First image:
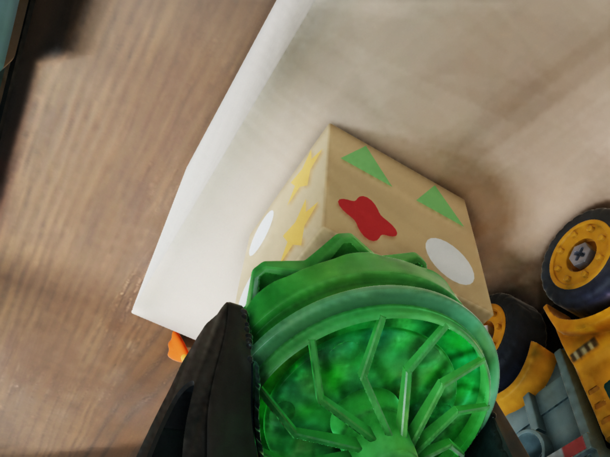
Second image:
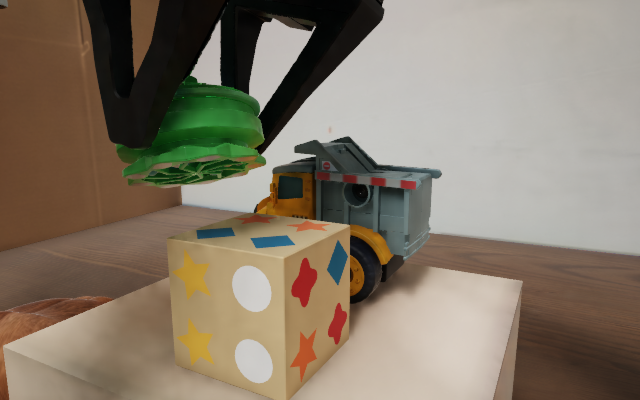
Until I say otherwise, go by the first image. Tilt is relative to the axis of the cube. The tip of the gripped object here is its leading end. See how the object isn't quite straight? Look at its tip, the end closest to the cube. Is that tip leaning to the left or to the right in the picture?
Left
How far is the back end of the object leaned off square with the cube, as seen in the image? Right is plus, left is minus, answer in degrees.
17°
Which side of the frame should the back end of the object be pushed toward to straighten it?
Left
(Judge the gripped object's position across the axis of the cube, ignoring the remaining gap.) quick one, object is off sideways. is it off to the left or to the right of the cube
to the left
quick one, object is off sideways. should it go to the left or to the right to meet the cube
to the right
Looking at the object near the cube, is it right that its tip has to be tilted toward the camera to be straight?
Yes
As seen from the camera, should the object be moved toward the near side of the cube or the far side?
far
